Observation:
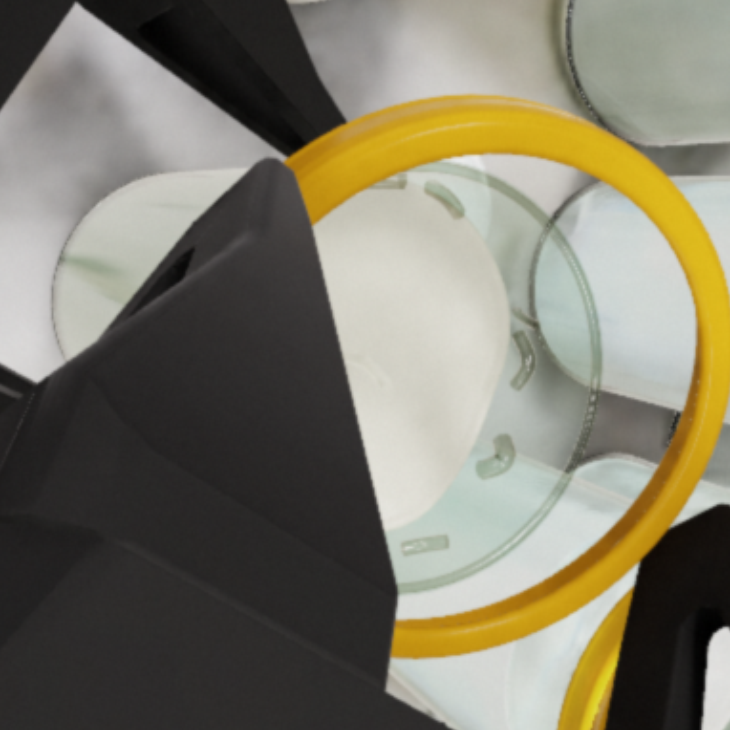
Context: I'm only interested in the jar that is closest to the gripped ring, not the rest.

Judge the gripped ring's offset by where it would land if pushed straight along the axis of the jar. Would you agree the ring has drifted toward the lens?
Yes
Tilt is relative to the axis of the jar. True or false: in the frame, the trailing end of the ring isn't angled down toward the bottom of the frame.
False
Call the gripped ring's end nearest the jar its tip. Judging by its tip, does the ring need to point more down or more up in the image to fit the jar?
down
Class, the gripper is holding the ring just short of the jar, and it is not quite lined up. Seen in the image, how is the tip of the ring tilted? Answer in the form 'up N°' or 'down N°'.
up 15°
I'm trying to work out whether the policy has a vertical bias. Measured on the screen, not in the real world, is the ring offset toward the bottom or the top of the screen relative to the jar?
Top
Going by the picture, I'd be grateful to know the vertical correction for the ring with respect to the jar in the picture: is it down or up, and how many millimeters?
Down, 1.0 mm
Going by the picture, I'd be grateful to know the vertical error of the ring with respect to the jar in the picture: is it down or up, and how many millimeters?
Up, 1.0 mm
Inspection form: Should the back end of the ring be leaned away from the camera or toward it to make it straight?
The back end should be leaned 4° away from the camera.
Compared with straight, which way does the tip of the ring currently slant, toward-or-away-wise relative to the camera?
Away from the camera
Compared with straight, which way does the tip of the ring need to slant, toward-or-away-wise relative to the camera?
Toward the camera
